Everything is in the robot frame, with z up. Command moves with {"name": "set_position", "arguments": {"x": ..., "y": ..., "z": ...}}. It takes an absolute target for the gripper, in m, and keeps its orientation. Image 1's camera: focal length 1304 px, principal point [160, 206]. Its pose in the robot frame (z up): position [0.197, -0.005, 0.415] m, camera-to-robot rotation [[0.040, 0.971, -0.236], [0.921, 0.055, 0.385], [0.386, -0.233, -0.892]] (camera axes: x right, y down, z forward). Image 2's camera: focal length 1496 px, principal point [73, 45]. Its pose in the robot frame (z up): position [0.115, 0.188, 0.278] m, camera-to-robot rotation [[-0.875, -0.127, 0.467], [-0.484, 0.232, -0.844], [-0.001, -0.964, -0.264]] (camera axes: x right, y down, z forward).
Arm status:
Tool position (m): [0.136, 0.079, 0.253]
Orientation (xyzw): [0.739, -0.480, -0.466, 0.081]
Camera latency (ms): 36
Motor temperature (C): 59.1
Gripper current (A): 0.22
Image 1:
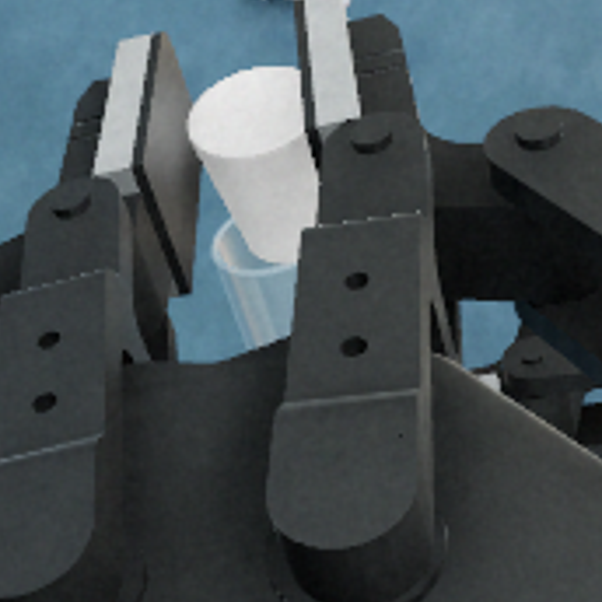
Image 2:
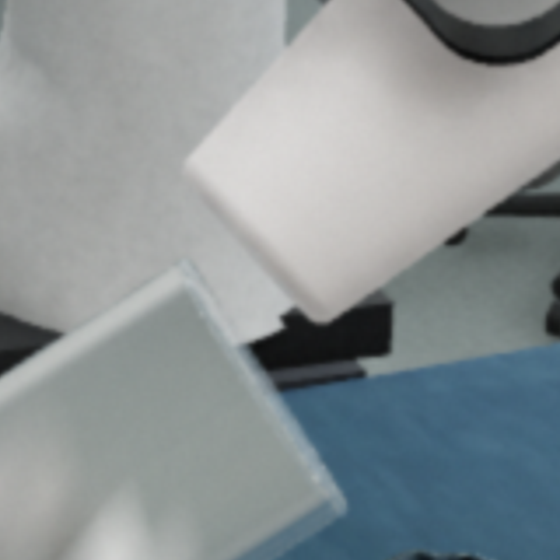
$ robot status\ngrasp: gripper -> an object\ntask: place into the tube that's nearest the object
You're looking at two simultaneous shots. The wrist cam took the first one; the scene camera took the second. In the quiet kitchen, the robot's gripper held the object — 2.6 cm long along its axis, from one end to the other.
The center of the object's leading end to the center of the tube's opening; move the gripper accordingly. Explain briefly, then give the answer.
Now at [0.136, 0.079, 0.253]
Move by [-0.002, 0.001, -0.009]
x: 0.136 - 0.002 = 0.134
y: 0.079 + 0.001 = 0.080
z: 0.253 - 0.009 = 0.244
=> {"name": "set_position", "arguments": {"x": 0.134, "y": 0.080, "z": 0.244}}
